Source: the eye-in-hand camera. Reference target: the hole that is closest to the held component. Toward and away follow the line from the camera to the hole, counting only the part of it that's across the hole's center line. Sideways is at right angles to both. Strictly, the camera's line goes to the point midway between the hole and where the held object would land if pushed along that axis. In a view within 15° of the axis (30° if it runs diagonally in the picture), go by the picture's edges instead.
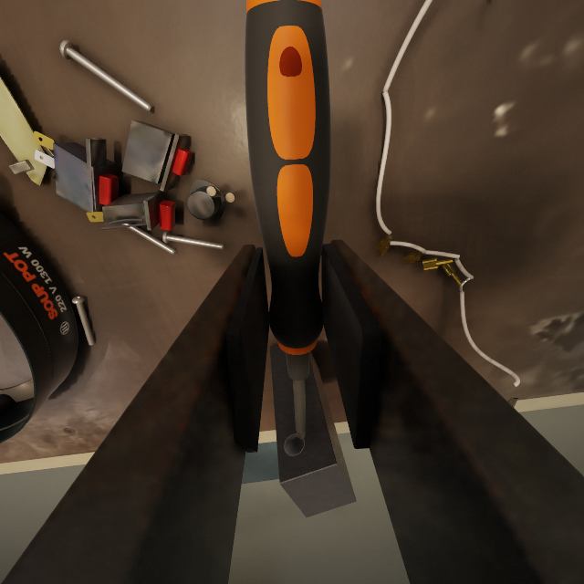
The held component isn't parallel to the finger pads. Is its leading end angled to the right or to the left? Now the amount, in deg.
0 deg
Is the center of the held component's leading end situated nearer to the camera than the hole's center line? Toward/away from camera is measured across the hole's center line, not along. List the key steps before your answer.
Leading end at [301, 438], hole at [294, 444]
Gap along the axis ≈ 4.1 mm
Pushed straight in, it lands at [303, 442]
Its miss has a component of 4.6 px nearer to the camera
Scale that way ≈ 1.8 px/mm
Offset = 4.6 / 1.8 = 2.6 mm
Final answer: Yes
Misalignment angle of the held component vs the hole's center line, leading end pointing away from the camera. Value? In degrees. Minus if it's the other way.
10
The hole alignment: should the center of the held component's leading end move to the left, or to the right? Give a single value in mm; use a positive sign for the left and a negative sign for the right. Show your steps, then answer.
Leading end at [301, 438], hole at [294, 444]
Gap along the axis ≈ 4.1 mm
Pushed straight in, it lands at [303, 442]
Its miss has a component of 9.2 px to the right
Scale that way ≈ 2.06 px/mm
Offset = 9.2 / 2.06 = 4.5 mm
Final answer: 4.5
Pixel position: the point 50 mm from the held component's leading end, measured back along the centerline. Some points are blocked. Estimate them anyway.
[298, 367]
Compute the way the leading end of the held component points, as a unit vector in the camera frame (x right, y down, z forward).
[0.04, 0.85, 0.52]
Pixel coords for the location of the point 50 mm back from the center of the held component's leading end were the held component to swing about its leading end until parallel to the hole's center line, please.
[261, 371]
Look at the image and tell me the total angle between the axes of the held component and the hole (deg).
18 deg
